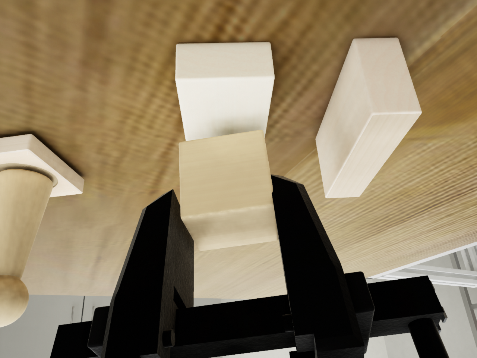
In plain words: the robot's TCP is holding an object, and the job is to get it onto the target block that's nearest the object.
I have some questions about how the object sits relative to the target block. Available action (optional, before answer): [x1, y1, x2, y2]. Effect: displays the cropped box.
[50, 60, 320, 330]
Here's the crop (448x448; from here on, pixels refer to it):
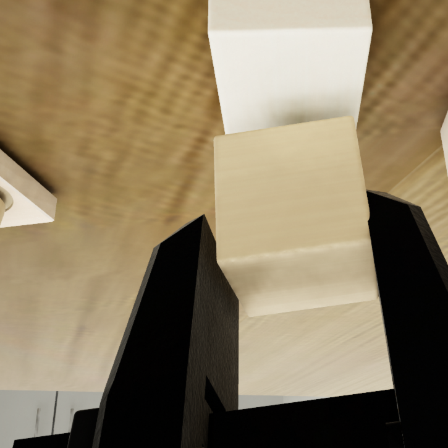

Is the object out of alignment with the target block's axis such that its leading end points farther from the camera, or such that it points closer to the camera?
farther

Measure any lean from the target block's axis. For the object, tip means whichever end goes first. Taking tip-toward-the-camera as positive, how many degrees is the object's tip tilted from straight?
-5 degrees

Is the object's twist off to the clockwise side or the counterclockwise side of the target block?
counterclockwise

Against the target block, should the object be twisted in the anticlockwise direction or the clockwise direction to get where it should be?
clockwise

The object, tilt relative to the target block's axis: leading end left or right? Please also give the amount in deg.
left, 3 degrees

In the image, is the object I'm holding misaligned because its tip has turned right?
No

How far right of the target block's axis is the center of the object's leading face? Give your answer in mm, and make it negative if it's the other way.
0
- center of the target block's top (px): (291,122)
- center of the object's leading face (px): (292,163)
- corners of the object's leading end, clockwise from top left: (212,134), (353,113), (360,187), (242,204)
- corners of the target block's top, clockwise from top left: (206,32), (374,28), (348,183), (233,187)
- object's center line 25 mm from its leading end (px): (303,269)
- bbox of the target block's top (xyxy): [206, 28, 374, 187]
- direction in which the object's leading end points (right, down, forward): [-0.10, -0.85, 0.51]
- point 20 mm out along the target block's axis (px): (294,203)
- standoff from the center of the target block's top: 10 mm
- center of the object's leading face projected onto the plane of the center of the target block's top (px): (290,122)
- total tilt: 5 degrees
